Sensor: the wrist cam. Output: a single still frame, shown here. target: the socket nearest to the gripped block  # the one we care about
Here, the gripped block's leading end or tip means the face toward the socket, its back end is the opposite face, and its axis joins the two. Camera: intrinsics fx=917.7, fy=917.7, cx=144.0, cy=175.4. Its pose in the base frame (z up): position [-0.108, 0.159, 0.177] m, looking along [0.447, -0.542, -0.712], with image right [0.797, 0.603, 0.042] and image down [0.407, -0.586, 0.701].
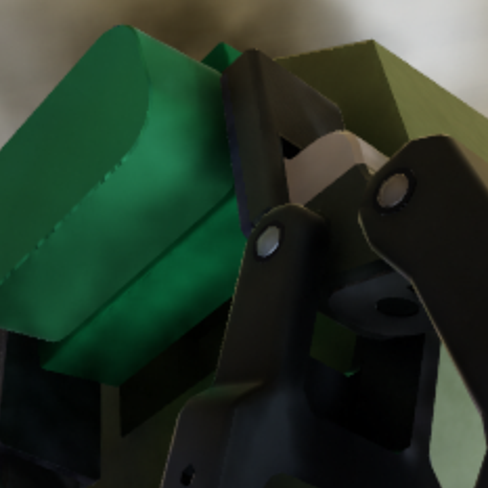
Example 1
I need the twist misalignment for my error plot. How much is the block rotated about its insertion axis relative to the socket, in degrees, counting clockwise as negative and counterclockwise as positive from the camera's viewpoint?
2°
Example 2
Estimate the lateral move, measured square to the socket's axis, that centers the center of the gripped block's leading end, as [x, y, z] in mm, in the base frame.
[0.0, -2.9, 8.0]
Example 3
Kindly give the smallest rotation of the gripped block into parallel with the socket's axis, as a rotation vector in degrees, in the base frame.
[0, -9, 2]
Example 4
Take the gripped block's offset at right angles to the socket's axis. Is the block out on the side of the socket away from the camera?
Yes
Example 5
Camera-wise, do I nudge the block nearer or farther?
nearer
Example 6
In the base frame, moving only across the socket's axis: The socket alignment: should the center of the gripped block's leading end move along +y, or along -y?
-y
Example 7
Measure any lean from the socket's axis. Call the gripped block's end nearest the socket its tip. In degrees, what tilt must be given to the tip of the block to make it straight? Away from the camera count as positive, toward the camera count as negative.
-8°
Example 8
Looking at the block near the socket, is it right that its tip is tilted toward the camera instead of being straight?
No
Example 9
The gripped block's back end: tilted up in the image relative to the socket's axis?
No
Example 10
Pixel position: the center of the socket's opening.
x=217, y=289
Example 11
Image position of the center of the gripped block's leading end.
x=201, y=239
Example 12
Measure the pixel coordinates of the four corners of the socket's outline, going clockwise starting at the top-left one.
x=117, y=306, x=321, y=129, x=358, y=265, x=120, y=439
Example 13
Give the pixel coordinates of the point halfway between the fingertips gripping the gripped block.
x=153, y=197
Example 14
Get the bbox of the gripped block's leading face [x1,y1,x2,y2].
[93, 78, 347, 389]
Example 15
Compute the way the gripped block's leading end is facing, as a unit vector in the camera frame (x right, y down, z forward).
[0.76, 0.31, 0.56]
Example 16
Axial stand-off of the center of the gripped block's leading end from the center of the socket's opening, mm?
5.5 mm
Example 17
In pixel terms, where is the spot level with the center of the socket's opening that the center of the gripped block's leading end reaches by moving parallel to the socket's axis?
x=223, y=249
